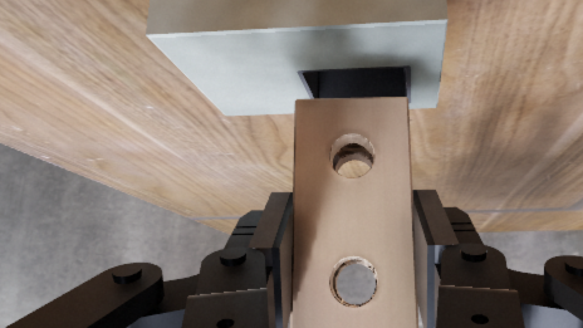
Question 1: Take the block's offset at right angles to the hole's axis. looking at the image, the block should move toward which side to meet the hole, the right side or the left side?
the right side

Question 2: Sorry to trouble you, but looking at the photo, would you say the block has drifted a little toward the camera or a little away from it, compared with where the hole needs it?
toward

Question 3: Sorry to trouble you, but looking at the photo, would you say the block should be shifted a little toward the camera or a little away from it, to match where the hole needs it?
away

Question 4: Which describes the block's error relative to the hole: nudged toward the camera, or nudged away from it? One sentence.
It's nudged toward the camera.
